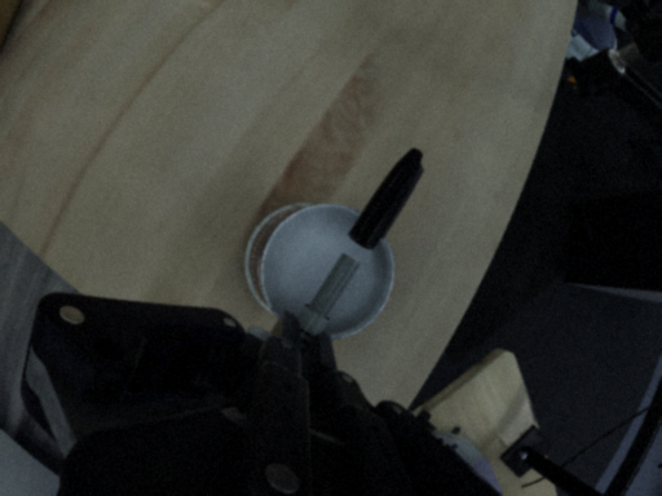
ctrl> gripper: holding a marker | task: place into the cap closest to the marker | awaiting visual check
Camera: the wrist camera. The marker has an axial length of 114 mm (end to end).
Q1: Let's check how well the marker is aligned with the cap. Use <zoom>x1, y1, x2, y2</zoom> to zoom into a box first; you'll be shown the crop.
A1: <zoom>290, 230, 420, 360</zoom>
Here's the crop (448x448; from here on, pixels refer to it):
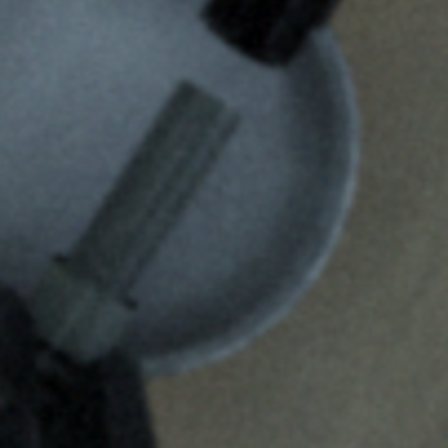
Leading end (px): [212, 98]
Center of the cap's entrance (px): [241, 44]
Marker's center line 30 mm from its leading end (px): [81, 302]
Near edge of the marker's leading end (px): [213, 97]
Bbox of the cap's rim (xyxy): [205, 21, 276, 67]
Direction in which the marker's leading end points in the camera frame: [0.54, -0.84, 0.02]
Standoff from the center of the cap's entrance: 7.7 mm
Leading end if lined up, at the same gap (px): [208, 96]
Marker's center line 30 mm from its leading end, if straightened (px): [79, 304]

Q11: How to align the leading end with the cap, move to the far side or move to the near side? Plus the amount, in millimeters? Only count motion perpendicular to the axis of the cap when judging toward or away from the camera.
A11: Unclear from this view: probably between 1.0 mm to the near side and 14.0 mm to the far side. A closer look or another angle would help.
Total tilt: 4°
